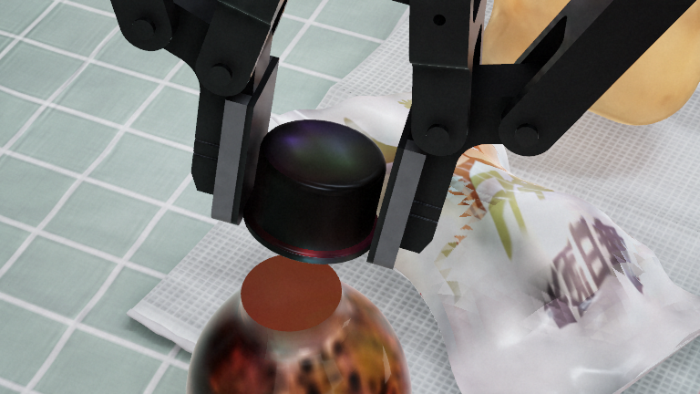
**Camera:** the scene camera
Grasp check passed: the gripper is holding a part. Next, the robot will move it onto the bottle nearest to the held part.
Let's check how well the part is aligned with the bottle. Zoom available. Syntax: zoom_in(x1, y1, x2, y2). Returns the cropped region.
zoom_in(230, 100, 490, 360)
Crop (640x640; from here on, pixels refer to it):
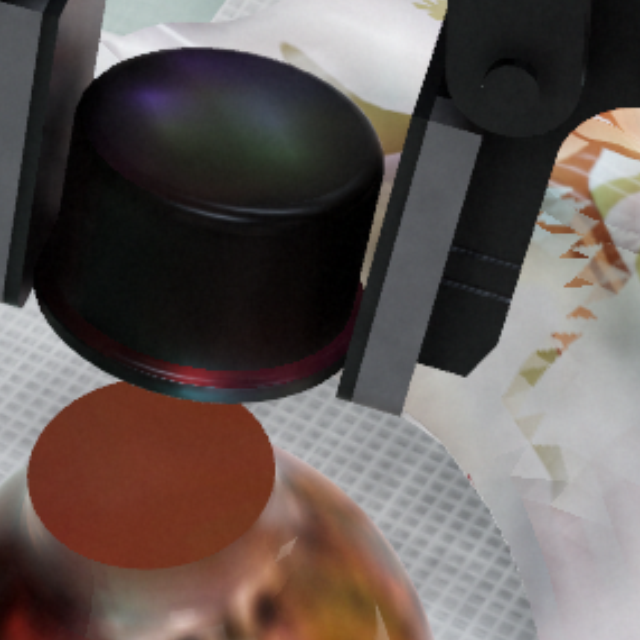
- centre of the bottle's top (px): [151, 470]
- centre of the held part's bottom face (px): [199, 298]
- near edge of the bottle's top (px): [157, 570]
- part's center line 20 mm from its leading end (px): [231, 133]
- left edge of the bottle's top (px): [25, 479]
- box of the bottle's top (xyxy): [26, 376, 274, 570]
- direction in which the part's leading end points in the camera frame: [-0.17, 0.81, 0.57]
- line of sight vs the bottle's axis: 40 degrees
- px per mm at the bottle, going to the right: 9.5
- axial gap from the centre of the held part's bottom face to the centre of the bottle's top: 24 mm
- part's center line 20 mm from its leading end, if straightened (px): [191, 155]
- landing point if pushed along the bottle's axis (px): [208, 456]

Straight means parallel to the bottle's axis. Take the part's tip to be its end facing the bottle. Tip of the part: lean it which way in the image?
Right

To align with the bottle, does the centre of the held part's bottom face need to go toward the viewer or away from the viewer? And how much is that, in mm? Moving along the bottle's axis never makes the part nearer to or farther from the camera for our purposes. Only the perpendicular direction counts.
toward, 1 mm

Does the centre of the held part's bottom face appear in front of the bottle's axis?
no

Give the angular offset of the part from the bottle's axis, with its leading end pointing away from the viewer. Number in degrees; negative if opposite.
-10

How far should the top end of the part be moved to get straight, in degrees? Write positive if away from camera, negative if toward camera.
-10°
